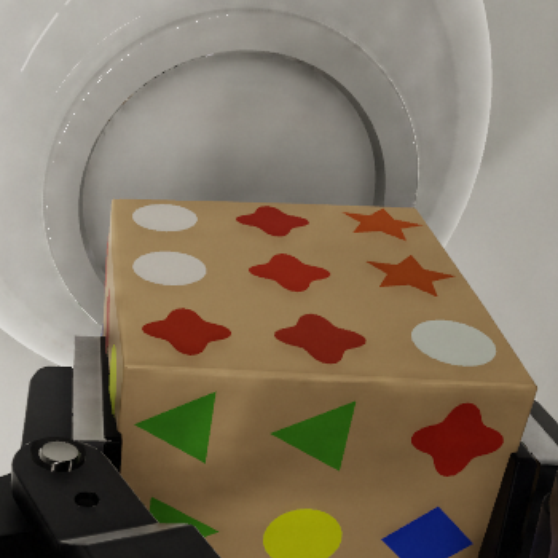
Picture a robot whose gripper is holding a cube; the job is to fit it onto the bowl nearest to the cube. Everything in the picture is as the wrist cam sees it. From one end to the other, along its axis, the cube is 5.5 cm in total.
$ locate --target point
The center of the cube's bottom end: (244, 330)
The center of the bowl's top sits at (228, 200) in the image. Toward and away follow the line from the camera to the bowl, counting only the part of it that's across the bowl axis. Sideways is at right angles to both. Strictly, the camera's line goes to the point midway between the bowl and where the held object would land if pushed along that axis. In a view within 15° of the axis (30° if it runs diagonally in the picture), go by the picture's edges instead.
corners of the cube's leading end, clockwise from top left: (109, 195), (417, 204), (360, 446), (96, 437)
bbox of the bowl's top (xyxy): [82, 52, 377, 330]
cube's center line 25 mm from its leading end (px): (265, 409)
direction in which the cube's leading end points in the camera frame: [0.03, -0.52, 0.85]
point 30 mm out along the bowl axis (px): (260, 262)
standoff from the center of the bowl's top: 20.3 mm
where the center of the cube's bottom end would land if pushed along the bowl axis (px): (225, 284)
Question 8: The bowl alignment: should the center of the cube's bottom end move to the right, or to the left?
right
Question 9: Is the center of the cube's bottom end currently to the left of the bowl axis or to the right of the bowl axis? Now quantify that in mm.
left, 7.6 mm
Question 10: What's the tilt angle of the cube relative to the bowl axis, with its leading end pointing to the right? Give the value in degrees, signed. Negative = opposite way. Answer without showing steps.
4
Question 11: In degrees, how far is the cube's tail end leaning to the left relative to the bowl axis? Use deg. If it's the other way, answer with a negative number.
4
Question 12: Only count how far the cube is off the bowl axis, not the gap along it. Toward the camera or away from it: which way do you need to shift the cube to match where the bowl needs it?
Toward
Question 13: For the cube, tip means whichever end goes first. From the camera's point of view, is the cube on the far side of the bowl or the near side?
The far side
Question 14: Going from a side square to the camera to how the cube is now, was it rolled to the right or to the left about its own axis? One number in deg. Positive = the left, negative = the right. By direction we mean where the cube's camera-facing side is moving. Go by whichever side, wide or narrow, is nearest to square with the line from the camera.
-19
